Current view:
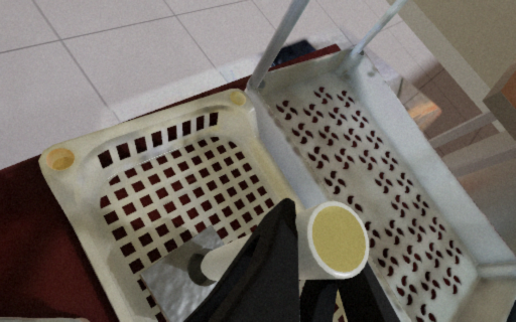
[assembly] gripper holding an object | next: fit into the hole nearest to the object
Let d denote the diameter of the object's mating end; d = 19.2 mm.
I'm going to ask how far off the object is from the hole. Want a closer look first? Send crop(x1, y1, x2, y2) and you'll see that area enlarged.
crop(150, 210, 260, 320)
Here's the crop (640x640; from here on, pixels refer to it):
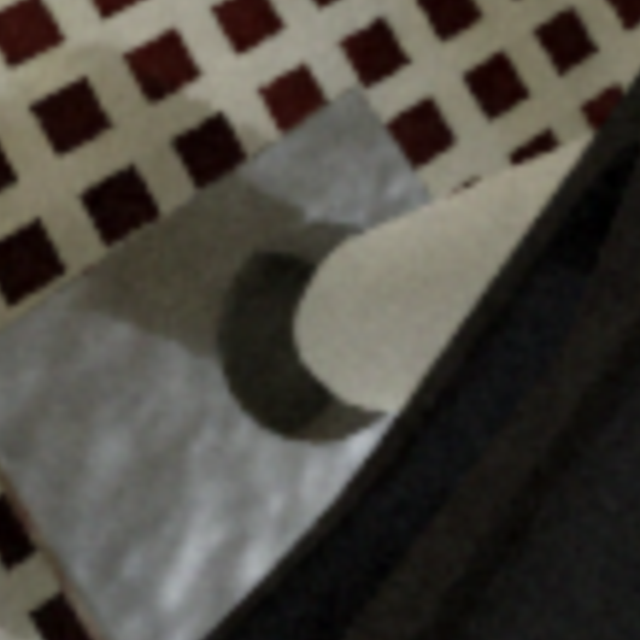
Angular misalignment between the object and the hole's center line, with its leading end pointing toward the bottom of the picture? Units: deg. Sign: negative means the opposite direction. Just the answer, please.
0
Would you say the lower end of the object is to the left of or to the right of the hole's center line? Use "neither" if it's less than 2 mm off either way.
Right
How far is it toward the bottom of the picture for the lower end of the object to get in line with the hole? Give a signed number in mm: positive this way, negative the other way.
0.5
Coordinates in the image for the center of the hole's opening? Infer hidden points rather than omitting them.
(323, 329)
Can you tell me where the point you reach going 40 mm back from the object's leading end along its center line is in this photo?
(451, 303)
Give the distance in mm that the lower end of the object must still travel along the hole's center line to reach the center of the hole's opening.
Can't tell exactly from nearly end-on: probably 0 to 20 mm. A side view would help.
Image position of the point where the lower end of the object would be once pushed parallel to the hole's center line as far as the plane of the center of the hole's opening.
(350, 325)
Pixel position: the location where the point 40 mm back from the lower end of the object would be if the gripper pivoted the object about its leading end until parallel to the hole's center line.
(450, 301)
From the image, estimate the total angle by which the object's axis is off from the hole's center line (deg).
0°
